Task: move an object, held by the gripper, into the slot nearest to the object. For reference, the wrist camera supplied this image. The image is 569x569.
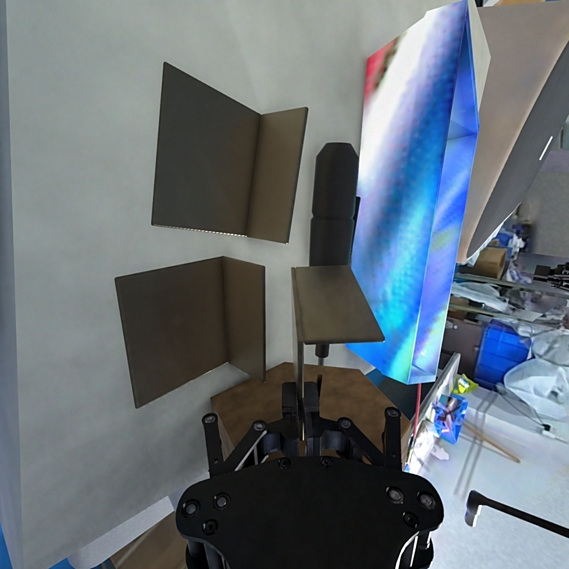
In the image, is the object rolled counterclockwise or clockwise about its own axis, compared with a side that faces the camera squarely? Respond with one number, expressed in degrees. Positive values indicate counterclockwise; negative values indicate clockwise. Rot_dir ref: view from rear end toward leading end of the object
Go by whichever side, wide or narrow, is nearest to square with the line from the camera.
3
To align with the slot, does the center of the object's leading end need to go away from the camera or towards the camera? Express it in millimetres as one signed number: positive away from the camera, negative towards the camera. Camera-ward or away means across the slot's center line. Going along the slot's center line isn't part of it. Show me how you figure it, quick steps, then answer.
Leading end at x=297, y=387, slot at x=314, y=409
Gap along the axis ≈ 16.6 mm
Pushed straight in, it lands at x=297, y=407
Its miss has a component of 1.8 px away from the camera
Scale that way ≈ 1.04 px/mm
Offset = 1.8 / 1.04 = 1.7 mm
Answer: -1.7
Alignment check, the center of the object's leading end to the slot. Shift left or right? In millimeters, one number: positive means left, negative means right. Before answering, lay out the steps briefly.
Leading end at x=297, y=387, slot at x=314, y=409
Gap along the axis ≈ 16.6 mm
Pushed straight in, it lands at x=297, y=407
Its miss has a component of 17.7 px left
Scale that way ≈ 1.48 px/mm
Offset = 17.7 / 1.48 = 12.0 mm
Answer: -12.0
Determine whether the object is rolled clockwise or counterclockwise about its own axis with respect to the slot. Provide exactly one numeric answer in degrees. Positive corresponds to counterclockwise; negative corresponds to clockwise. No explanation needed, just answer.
12
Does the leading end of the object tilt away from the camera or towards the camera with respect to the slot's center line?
Away
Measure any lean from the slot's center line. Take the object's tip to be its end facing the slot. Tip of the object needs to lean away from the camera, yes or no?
No
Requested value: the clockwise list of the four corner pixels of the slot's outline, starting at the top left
x=317, y=373, x=322, y=374, x=311, y=461, x=303, y=460
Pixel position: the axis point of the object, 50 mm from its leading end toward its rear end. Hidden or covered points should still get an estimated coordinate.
x=296, y=325
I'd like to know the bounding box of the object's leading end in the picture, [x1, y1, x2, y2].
[292, 348, 303, 440]
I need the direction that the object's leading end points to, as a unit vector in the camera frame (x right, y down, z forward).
[0.03, 0.88, 0.47]
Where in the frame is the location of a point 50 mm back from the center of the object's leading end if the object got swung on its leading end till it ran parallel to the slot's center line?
x=297, y=319
